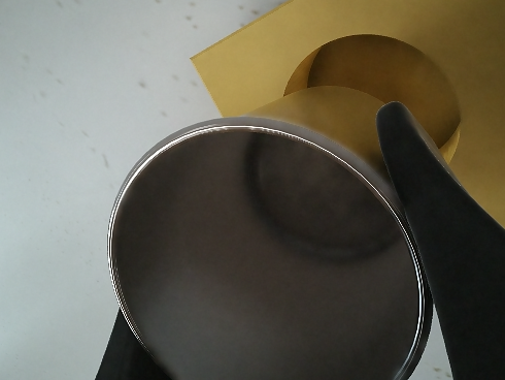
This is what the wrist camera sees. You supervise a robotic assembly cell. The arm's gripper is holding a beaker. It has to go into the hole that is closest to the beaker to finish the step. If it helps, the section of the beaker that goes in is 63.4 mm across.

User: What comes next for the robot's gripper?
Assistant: Swing the beaker's back end 3.1° to the left and 10.6° toward the bottom of the picture, pivoting on its leading end. Move the beaker 6 mm to the right and 12 mm toward the top of the picture. Then guide it straight in.
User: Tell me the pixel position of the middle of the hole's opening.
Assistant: (364,124)
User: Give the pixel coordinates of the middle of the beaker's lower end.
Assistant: (330,175)
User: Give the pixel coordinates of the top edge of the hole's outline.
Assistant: (375,34)
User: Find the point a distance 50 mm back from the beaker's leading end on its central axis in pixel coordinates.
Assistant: (290,231)
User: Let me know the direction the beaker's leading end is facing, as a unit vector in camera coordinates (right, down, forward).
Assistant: [0.35, -0.29, 0.89]
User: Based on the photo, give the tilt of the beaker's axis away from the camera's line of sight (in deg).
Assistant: 20.3°
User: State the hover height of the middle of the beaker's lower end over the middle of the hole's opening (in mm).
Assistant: 21 mm
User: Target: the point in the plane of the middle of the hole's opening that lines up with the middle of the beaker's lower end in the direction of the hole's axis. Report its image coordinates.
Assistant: (345,151)
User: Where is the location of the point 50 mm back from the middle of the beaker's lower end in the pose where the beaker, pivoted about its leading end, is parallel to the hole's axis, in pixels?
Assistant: (278,259)
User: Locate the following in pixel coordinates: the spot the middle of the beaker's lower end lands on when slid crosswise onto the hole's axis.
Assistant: (350,147)
